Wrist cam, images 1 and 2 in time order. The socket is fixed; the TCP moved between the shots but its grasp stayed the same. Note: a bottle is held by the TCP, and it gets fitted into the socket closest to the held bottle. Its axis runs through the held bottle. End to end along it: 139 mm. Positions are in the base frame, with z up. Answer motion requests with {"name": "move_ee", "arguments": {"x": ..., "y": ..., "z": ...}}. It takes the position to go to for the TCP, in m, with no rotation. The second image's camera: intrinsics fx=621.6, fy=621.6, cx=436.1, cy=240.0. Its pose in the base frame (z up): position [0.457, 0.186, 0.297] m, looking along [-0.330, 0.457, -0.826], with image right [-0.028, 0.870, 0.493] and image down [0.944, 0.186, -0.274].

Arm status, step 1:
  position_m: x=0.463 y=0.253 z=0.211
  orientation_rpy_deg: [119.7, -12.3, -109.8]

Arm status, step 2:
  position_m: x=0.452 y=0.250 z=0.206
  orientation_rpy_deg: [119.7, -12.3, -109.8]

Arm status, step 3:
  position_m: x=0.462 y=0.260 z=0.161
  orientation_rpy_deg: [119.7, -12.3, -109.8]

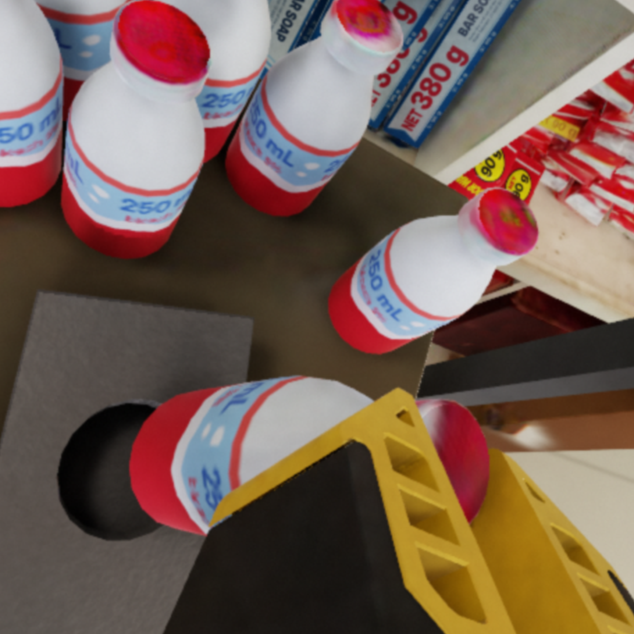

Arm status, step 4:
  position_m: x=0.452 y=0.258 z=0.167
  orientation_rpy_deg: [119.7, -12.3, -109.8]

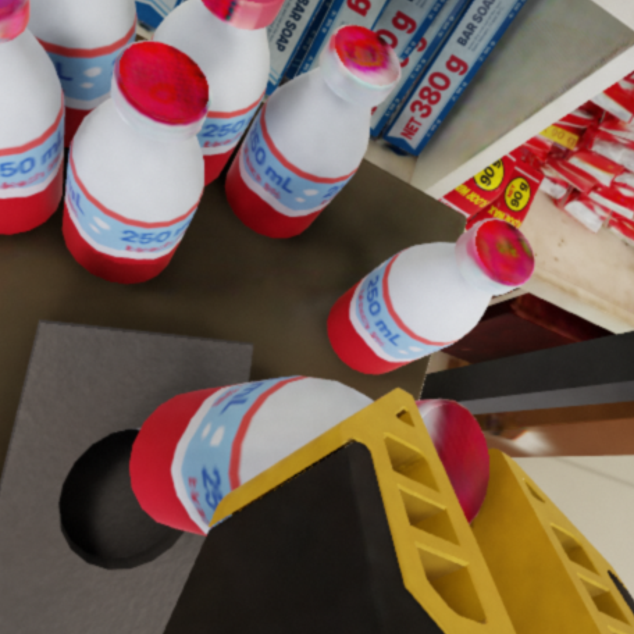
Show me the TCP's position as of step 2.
x=0.452 y=0.250 z=0.206
